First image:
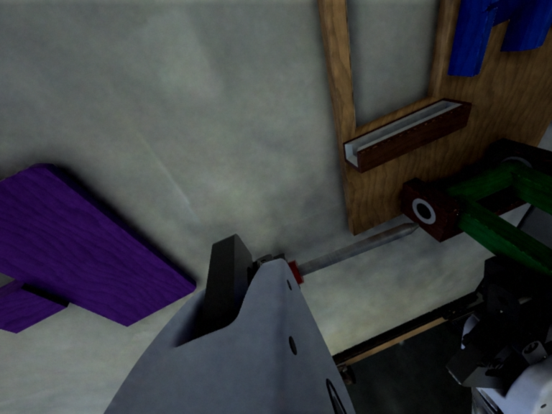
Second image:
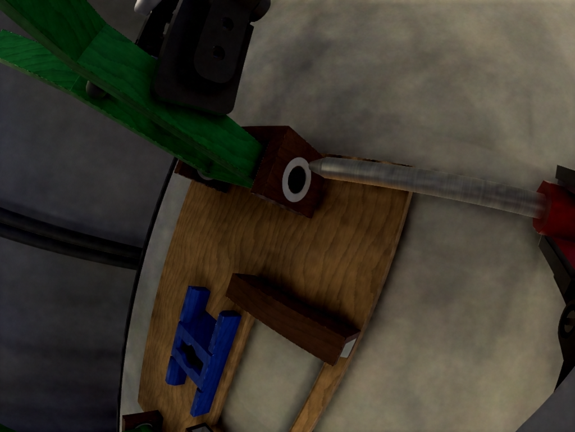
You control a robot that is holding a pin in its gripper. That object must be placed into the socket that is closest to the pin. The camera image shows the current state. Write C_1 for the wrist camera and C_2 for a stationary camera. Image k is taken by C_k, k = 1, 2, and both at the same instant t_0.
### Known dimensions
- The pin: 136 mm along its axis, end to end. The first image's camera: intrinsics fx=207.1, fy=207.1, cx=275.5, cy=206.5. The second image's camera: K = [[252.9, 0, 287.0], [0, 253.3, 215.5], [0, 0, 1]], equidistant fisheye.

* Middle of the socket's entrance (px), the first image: (423, 211)
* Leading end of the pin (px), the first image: (417, 224)
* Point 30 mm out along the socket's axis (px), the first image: (387, 227)
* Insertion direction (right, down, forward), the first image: [0.91, -0.41, 0.00]
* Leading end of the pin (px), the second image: (310, 165)
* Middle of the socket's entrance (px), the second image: (297, 179)
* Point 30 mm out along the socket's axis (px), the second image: (355, 191)
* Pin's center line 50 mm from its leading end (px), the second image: (428, 182)
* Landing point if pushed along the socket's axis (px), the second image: (296, 163)
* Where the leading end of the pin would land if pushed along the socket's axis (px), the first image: (427, 220)

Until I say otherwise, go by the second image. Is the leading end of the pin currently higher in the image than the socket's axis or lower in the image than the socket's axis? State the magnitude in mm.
Higher, 7.2 mm

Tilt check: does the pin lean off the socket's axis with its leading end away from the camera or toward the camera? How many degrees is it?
Toward, 6°

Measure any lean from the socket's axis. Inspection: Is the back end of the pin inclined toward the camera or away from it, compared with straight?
The back end is inclined 6° away from the camera.

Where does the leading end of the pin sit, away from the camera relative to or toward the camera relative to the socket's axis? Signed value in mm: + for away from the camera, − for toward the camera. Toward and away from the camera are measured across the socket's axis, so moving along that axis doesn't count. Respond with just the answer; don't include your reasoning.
-2.5

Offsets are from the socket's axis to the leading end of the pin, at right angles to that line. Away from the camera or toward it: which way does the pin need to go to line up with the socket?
away

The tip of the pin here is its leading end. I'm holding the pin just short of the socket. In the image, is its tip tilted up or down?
Down

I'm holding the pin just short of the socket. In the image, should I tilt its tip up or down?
Up

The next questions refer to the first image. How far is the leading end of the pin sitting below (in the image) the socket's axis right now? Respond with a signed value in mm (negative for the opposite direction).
7.1

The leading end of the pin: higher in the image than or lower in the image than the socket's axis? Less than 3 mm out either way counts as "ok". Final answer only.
Lower
